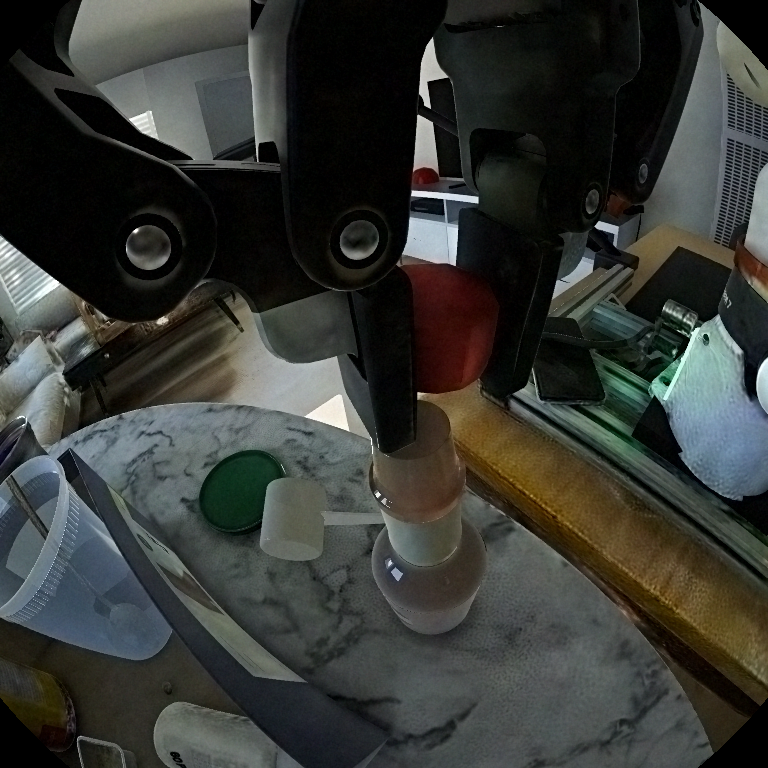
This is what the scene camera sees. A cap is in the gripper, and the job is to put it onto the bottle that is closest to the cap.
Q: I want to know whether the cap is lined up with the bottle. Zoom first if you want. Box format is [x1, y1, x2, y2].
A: [230, 240, 530, 540]
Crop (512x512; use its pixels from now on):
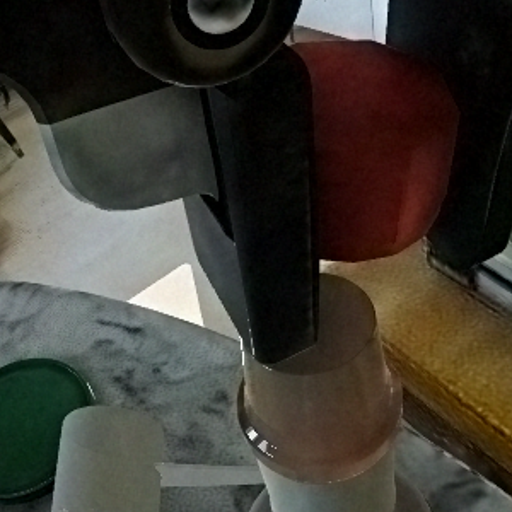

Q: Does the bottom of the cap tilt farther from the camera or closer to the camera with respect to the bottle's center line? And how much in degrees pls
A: farther, 5.2°

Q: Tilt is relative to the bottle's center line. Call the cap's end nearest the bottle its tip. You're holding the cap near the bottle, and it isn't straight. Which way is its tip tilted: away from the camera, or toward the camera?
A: away

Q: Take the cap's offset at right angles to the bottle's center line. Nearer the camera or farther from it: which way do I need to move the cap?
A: Nearer the camera.

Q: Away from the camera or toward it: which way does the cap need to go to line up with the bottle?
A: toward

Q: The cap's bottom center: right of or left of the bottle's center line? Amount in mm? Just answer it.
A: right, 6 mm

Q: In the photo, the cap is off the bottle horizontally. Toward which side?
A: The right side

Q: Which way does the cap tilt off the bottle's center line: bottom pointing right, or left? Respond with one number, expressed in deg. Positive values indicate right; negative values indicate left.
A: -4.6

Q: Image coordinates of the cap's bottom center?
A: (342, 188)

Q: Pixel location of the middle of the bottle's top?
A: (307, 319)

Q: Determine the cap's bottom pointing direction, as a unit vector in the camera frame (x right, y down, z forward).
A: [0.07, 0.69, 0.72]
